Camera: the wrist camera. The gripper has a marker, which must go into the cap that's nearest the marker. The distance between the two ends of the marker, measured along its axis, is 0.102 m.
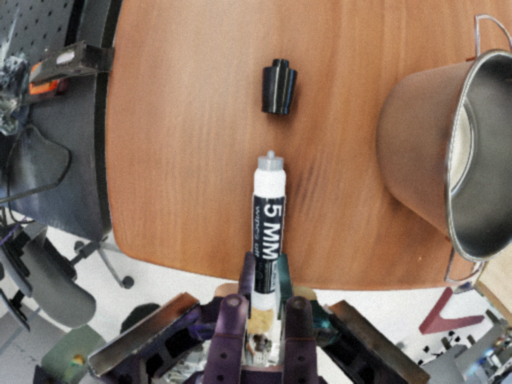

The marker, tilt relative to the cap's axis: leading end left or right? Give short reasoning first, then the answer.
Leading end at [271, 150]
50 mm back along its center line: [267, 237]
If it were straight, that would be at [261, 236]
The difference has a component of 6.2 px right
At about 1.72 px/mm, that's 6.2 / 1.72 = 3.6 mm
Its rear end leans asin(3.6 / 50) = 4° that way, so its leading end points left
So: left

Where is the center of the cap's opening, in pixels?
[275, 113]

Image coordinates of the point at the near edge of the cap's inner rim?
[275, 113]

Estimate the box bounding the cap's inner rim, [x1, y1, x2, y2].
[262, 112, 289, 115]

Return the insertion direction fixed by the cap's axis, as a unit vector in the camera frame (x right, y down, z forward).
[0.10, -0.94, -0.32]

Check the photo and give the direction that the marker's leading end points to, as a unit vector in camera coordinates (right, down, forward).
[0.03, -0.95, -0.30]

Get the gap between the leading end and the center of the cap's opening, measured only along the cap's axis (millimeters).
19.2

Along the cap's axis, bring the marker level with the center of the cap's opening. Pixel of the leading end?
[275, 113]
